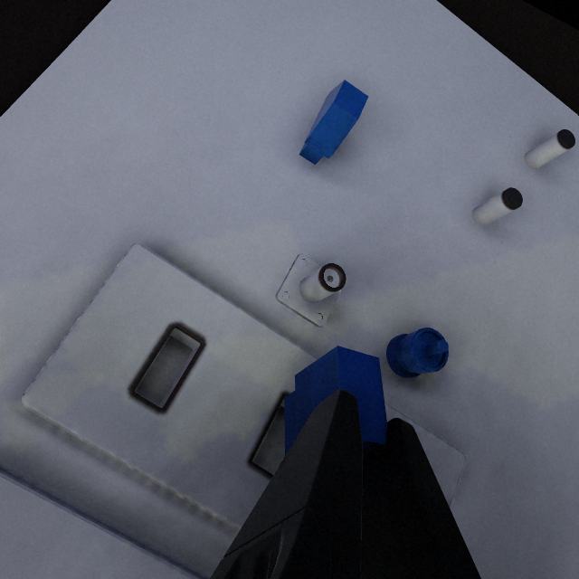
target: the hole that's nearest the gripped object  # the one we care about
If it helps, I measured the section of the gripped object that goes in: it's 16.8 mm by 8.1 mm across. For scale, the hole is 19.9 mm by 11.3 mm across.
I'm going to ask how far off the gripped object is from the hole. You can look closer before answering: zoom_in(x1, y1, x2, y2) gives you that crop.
zoom_in(190, 320, 390, 520)
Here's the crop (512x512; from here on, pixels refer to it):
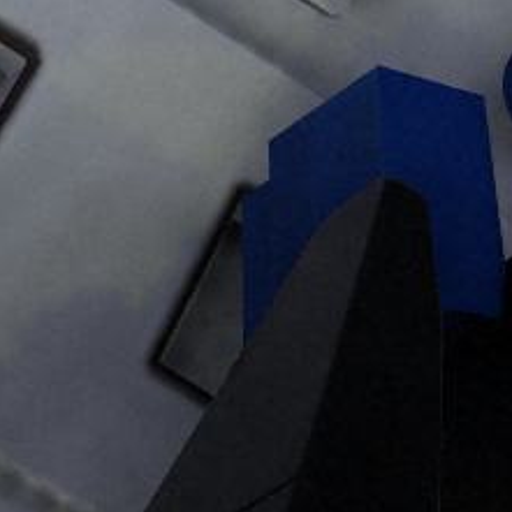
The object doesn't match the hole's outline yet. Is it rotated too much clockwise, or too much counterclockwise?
It's rotated too much counterclockwise.
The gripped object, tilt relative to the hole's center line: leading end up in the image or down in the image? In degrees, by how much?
down, 14.1°
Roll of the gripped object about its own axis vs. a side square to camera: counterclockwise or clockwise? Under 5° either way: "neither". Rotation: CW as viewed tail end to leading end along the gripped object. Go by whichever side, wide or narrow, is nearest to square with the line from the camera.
clockwise
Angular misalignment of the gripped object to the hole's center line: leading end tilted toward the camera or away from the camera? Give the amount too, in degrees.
toward, 13.9°
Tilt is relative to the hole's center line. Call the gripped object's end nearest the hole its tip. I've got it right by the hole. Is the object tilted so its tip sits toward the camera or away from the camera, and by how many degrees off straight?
Tip toward the camera, 13.9°
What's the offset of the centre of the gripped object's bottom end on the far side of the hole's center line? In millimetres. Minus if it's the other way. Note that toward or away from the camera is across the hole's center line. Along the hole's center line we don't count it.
-2.0
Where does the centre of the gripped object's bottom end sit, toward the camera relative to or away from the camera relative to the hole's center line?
toward
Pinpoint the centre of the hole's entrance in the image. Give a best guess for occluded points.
x=246, y=303
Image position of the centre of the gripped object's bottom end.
x=276, y=286
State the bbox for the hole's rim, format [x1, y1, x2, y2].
[161, 196, 317, 402]
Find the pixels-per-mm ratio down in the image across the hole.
9.8
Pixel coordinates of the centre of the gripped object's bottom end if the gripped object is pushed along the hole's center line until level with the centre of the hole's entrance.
x=227, y=291
